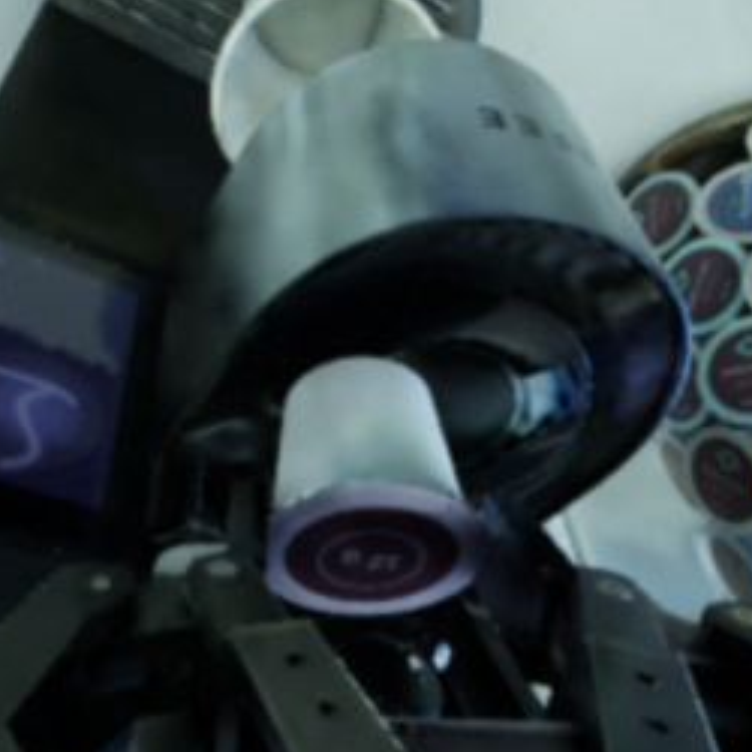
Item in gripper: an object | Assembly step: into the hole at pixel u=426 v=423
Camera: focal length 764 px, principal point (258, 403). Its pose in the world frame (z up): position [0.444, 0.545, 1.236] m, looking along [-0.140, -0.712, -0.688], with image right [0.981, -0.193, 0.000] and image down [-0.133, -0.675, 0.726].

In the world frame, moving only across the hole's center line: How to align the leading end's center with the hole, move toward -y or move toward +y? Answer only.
-y
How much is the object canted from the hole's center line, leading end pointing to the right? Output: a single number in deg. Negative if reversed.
1.0
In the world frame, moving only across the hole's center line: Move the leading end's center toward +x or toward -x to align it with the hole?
+x
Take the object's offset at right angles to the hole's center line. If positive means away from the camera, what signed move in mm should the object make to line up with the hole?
+14.2 mm
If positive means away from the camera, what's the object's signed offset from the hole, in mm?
-14.2 mm
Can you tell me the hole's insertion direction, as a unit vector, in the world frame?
[0.00, 0.00, -1.00]
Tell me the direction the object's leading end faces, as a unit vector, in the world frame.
[0.02, -0.01, -1.00]
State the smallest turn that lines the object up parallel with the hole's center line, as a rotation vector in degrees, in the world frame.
[0, 1, 0]
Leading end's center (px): (356, 408)
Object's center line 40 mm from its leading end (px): (369, 541)
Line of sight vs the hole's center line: 49.2°
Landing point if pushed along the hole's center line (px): (355, 397)
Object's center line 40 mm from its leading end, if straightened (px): (373, 542)
